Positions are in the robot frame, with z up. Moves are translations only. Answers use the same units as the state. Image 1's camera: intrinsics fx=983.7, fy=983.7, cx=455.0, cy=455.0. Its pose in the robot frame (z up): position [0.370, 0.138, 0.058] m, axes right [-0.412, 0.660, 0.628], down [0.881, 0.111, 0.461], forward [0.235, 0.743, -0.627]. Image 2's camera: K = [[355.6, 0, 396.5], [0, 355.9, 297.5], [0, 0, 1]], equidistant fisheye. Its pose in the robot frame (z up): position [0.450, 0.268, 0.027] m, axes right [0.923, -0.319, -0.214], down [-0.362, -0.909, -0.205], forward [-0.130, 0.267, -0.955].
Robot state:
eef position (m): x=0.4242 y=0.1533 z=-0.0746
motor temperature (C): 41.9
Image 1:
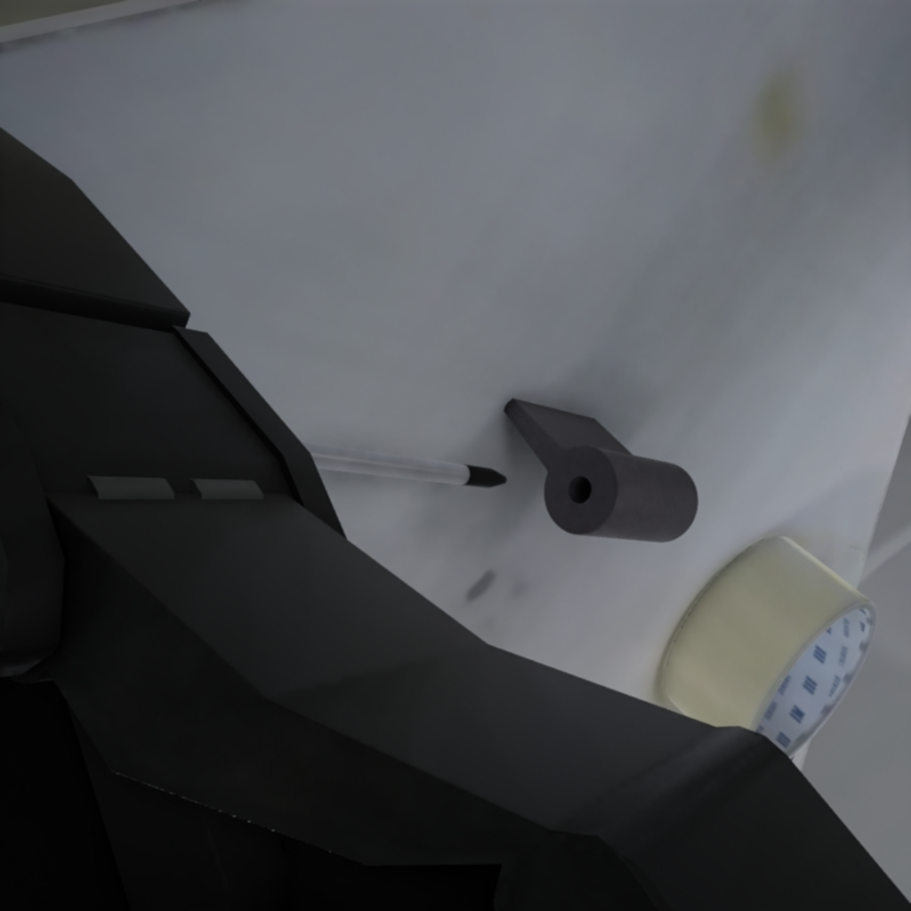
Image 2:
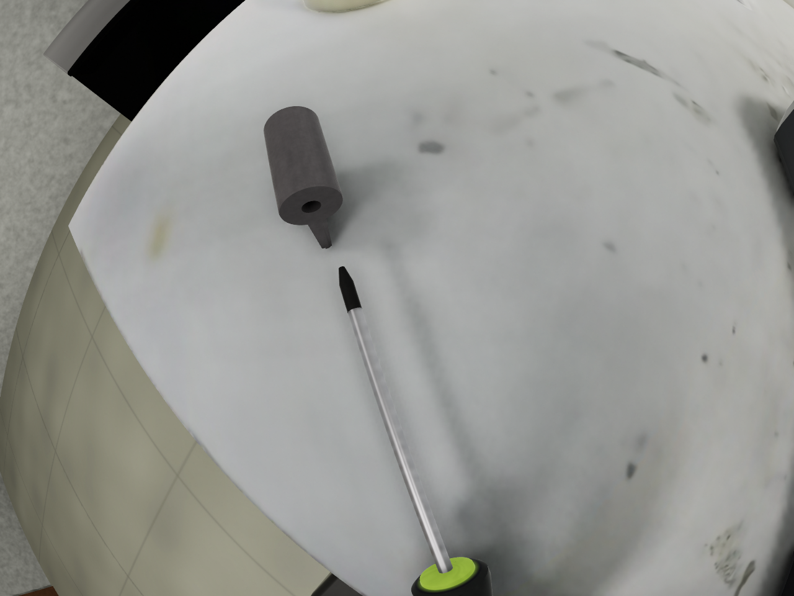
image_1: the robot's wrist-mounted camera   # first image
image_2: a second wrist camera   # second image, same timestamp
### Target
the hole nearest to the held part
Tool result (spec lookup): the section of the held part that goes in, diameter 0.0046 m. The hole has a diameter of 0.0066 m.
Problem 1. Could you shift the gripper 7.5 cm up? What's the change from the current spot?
x=0.0000 y=0.0000 z=0.0750
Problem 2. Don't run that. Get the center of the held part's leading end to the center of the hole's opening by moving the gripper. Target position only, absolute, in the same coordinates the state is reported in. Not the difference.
x=0.4216 y=0.1747 z=-0.0691
